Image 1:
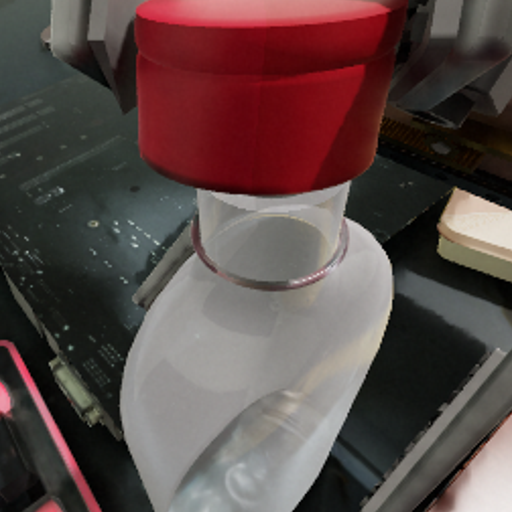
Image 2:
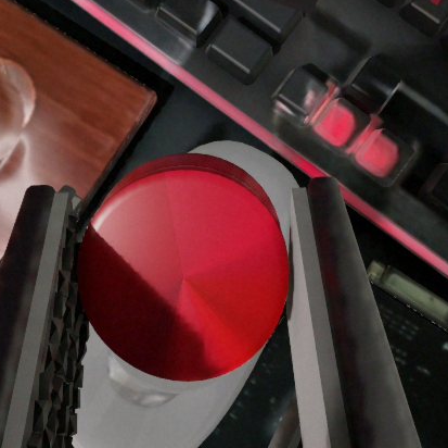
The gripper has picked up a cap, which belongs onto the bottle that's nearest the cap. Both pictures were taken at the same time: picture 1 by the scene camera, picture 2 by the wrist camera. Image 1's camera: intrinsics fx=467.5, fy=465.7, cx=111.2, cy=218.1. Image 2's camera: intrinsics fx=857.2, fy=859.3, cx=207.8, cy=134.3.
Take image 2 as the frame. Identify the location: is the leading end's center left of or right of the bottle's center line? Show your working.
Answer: Leading end at (188, 249), bottle at (178, 317)
Gap along the axis ≈ 12.2 mm
Pushed straight on, it lands at (188, 250)
Its miss has a component of 10.0 px right
Scale that way ≈ 5.87 px/mm
Offset = 10.0 / 5.87 = 1.7 mm
Answer: Right

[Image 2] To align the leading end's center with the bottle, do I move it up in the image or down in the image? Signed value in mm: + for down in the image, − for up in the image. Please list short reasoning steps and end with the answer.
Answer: Leading end at (188, 249), bottle at (178, 317)
Gap along the axis ≈ 12.2 mm
Pushed straight on, it lands at (188, 250)
Its miss has a component of 66.5 px up in the image
Scale that way ≈ 5.97 px/mm
Offset = 66.5 / 5.97 = 11.1 mm
Answer: 11.1

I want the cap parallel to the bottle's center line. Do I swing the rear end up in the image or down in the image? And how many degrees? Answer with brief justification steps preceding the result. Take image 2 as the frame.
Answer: Leading end at (188, 249)
10 mm back along its center line: (185, 264)
If it were straight, that would be at (187, 247)
The difference has a component of 16.4 px down in the image
At about 6.94 px/mm, that's 16.4 / 6.94 = 2.4 mm
Its rear end leans asin(2.4 / 10) = 14° that way, so its leading end points up in the image
Answer: Up, 14°

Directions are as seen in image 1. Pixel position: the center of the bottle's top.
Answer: (270, 159)

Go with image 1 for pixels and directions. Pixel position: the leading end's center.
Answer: (248, 139)

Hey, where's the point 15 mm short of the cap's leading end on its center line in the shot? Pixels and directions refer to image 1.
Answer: (259, 22)

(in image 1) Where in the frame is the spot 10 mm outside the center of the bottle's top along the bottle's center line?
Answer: (273, 108)

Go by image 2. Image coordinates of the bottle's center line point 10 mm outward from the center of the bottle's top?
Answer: (177, 320)

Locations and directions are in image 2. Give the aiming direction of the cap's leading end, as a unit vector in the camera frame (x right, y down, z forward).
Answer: [0.01, -0.08, 1.00]

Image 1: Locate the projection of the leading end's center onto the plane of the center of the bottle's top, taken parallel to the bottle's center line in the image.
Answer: (247, 203)
